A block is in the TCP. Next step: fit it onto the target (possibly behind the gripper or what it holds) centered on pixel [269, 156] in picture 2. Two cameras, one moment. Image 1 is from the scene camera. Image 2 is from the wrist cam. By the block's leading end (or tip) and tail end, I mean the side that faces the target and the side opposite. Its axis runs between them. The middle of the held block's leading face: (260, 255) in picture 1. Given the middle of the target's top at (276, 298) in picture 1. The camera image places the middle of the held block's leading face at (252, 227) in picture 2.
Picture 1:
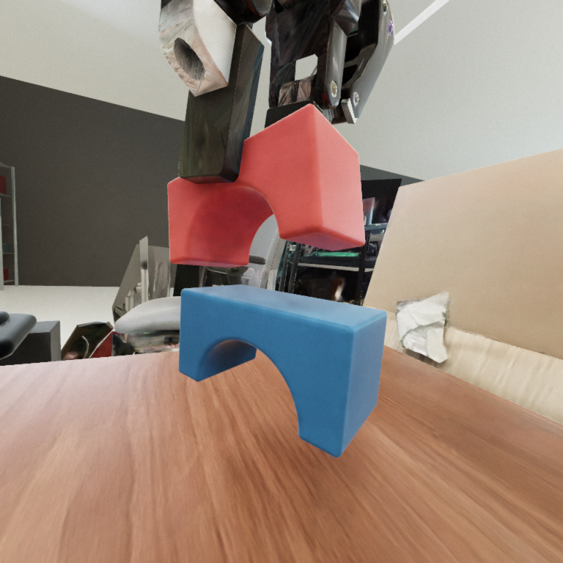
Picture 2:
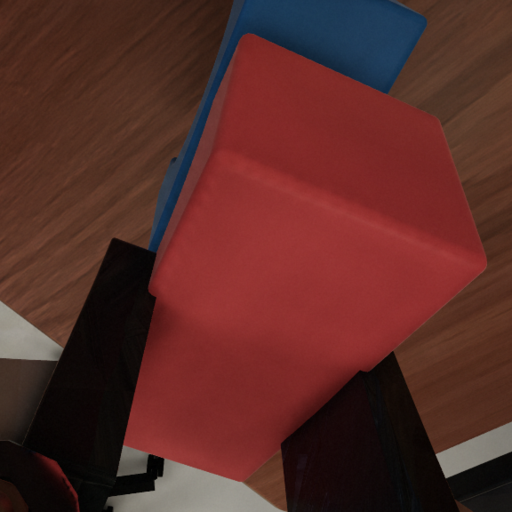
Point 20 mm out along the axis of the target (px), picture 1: (281, 233)
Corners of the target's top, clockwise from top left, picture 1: (179, 288), (240, 283), (389, 310), (352, 328)
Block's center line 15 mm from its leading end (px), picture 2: (244, 292)
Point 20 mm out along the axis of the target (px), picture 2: (280, 209)
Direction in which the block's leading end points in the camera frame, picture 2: [0.14, -0.68, 0.72]
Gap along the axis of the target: 13 mm
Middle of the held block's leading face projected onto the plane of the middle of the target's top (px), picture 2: (248, 193)
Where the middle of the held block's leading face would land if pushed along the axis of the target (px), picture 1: (258, 294)

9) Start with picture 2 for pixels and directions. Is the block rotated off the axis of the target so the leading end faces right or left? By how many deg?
9° right

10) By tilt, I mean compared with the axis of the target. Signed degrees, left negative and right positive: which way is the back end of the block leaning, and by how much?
-9°

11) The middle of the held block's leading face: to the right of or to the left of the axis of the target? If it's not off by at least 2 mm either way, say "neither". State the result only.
Left

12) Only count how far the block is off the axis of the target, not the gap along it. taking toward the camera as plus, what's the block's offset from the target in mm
-7 mm

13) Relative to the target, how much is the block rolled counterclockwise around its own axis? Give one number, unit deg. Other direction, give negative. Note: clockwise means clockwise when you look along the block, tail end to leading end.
-1

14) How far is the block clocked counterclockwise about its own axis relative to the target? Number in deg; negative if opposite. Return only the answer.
-1

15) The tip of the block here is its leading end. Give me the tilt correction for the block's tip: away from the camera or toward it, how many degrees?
Away from the camera, 8°

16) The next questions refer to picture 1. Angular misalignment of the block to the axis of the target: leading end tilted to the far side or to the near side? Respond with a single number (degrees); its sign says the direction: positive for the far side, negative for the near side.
-10
